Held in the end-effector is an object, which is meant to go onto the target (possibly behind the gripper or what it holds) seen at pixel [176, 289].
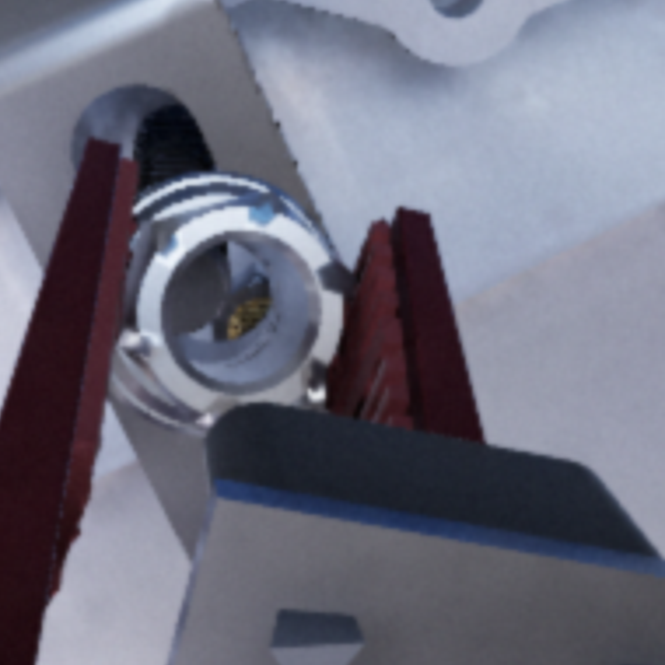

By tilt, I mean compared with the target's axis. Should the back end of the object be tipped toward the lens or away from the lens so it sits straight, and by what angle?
Away from the lens, 16°
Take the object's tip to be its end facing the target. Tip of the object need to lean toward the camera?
Yes
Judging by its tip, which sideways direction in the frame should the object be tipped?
Right
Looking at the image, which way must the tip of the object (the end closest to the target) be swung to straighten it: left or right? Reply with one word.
right
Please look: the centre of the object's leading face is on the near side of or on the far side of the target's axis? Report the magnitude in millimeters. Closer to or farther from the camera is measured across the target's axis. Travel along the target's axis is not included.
near side, 2 mm
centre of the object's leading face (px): x=211, y=300
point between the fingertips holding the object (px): x=237, y=254
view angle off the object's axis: 8°
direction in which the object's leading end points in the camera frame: [-0.23, 0.14, 0.96]
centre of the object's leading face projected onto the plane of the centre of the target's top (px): x=208, y=272
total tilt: 17°
